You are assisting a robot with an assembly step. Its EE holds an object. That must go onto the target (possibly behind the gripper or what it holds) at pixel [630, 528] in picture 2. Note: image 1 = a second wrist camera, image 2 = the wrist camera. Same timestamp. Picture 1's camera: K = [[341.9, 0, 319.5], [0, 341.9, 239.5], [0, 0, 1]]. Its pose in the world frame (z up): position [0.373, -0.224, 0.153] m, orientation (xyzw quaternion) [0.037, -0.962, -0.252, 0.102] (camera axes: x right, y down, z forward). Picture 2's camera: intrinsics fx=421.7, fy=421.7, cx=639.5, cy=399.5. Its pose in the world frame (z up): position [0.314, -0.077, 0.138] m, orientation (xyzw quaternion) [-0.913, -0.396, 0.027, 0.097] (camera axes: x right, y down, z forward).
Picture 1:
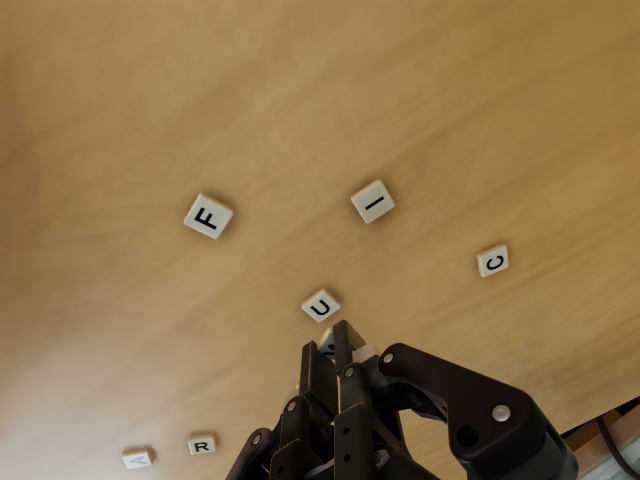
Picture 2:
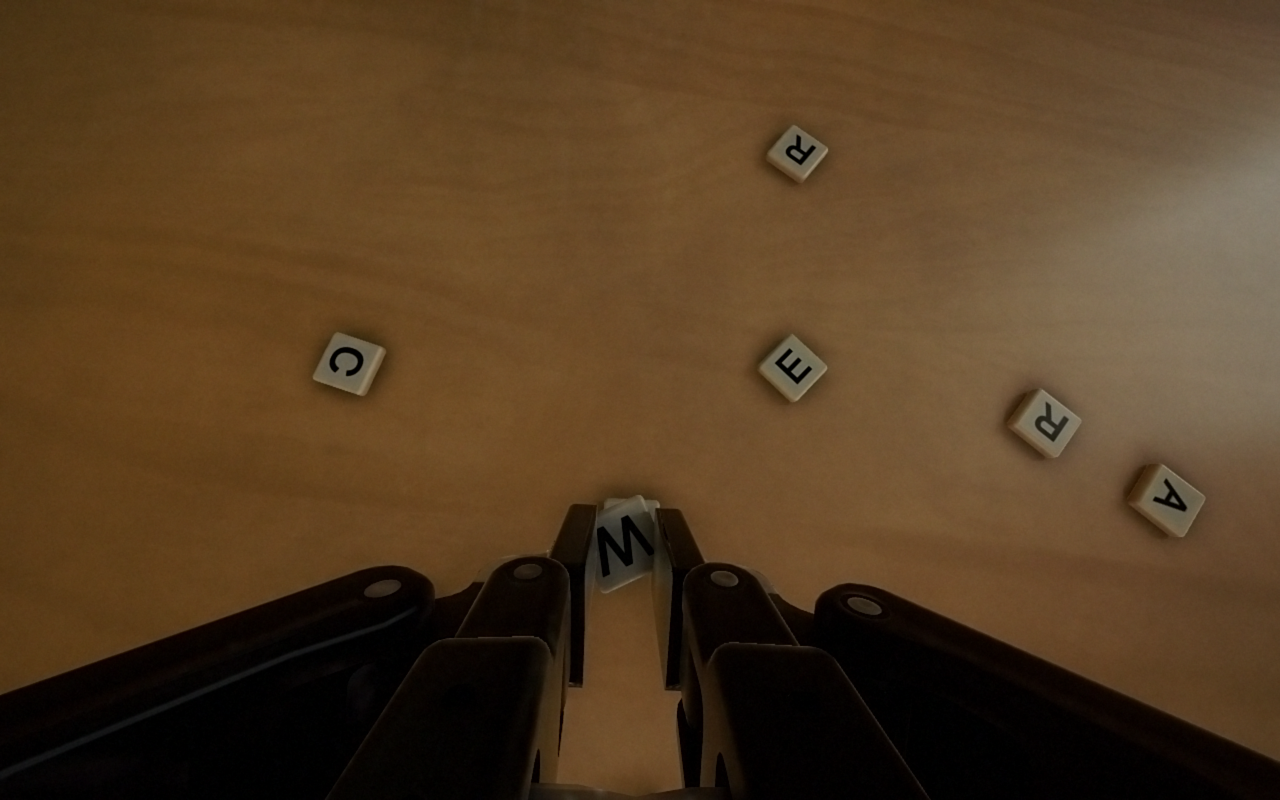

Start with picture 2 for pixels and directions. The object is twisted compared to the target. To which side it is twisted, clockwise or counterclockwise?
Counterclockwise

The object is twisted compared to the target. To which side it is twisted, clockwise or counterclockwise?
Counterclockwise

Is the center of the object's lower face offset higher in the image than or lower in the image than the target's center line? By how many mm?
lower, 0.4 mm

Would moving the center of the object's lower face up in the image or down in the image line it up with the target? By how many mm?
up, 0.4 mm

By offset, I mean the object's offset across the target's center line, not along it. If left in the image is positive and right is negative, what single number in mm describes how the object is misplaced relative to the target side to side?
+2.5 mm

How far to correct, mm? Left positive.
-2.5 mm
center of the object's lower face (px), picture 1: (335,342)
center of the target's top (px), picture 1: (321,307)
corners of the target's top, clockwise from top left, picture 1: (300,308), (324,290), (342,307), (318,324)
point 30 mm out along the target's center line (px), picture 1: (331,343)
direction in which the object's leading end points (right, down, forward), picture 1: [-0.17, -0.51, 0.84]
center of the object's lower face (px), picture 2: (622,541)
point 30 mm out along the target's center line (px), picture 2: (631,539)
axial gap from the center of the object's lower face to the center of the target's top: 30.8 mm
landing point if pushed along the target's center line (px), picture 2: (623,529)
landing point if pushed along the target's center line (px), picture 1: (324,305)
